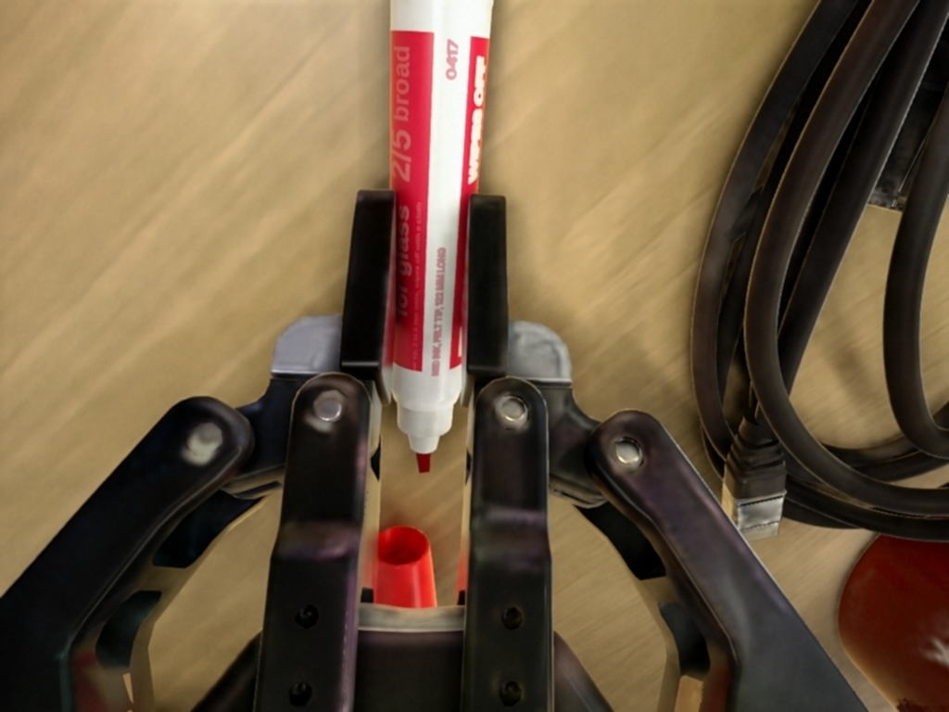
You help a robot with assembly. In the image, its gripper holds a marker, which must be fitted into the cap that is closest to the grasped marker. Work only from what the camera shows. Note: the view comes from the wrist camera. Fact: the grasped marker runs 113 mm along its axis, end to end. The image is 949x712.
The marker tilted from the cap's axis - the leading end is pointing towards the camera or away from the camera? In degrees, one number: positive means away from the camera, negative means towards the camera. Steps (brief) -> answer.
Leading end at (423, 469)
50 mm back along its center line: (431, 276)
If it were straight, that would be at (416, 274)
The difference has a component of 1.4 px towards the camera
At about 1.44 px/mm, that's 1.4 / 1.44 = 1.0 mm
Its back end leans asin(1.0 / 50) = 1° that way, so its leading end points away from the camera
Answer: 1
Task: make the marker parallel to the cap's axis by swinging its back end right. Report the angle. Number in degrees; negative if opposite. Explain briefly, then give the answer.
Leading end at (423, 469)
50 mm back along its center line: (431, 276)
If it were straight, that would be at (416, 274)
The difference has a component of 14.4 px right
At about 4.73 px/mm, that's 14.4 / 4.73 = 3.0 mm
Its back end leans asin(3.0 / 50) = 3° that way, so its leading end points left
Answer: -3
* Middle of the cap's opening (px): (400, 545)
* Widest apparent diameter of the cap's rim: 53 px
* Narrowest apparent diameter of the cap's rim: 37 px
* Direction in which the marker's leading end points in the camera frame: [-0.07, 0.90, 0.43]
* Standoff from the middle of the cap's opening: 23.8 mm
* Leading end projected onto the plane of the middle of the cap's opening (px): (426, 544)
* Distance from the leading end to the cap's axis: 6.8 mm
